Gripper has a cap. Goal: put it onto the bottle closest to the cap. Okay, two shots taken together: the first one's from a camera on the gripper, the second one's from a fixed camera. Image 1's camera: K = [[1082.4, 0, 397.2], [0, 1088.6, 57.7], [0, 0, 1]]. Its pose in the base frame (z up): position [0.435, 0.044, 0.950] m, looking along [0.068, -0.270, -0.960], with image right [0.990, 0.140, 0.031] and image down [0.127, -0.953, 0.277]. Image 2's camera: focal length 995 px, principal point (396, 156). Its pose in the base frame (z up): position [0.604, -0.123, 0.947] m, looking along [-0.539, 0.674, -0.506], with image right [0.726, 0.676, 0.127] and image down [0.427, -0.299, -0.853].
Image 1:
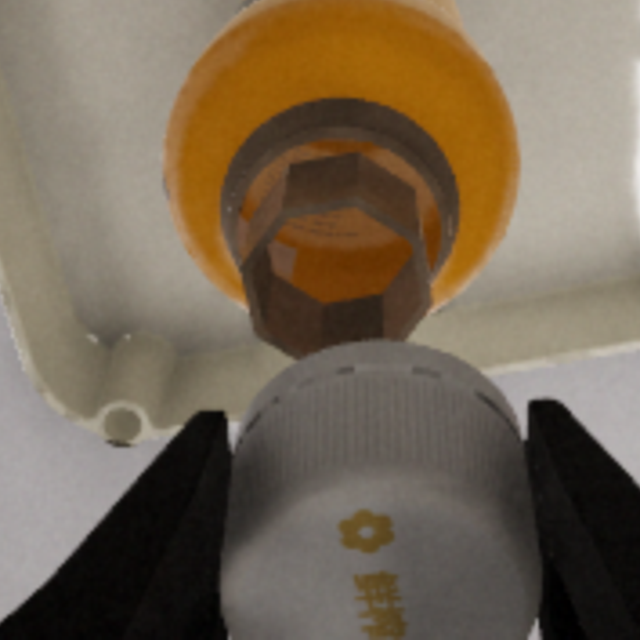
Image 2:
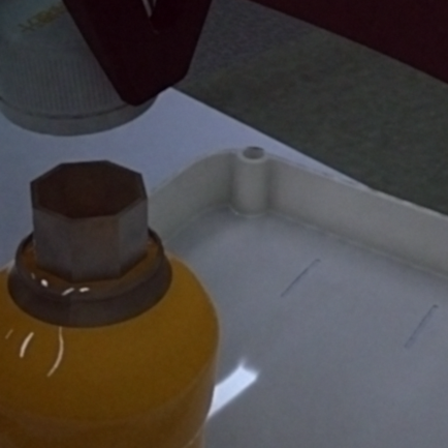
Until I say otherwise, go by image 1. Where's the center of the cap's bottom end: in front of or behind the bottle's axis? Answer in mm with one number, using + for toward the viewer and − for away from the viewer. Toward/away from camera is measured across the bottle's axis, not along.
-5.2

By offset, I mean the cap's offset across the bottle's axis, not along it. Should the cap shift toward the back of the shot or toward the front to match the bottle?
Toward the front

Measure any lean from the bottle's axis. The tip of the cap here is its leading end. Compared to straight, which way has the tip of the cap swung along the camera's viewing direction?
Toward the camera
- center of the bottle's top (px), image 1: (337, 286)
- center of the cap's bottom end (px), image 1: (379, 456)
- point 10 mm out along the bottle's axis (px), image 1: (335, 326)
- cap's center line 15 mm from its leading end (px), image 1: (381, 572)
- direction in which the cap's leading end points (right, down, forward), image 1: [-0.03, -0.39, 0.92]
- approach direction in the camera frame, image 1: [-0.03, -0.28, 0.96]
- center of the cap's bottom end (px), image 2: (80, 91)
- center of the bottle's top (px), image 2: (88, 189)
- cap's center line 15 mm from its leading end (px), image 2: (70, 25)
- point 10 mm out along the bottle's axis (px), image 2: (87, 150)
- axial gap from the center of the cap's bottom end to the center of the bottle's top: 28.1 mm
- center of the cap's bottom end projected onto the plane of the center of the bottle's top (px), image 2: (85, 209)
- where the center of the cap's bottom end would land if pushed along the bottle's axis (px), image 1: (376, 323)
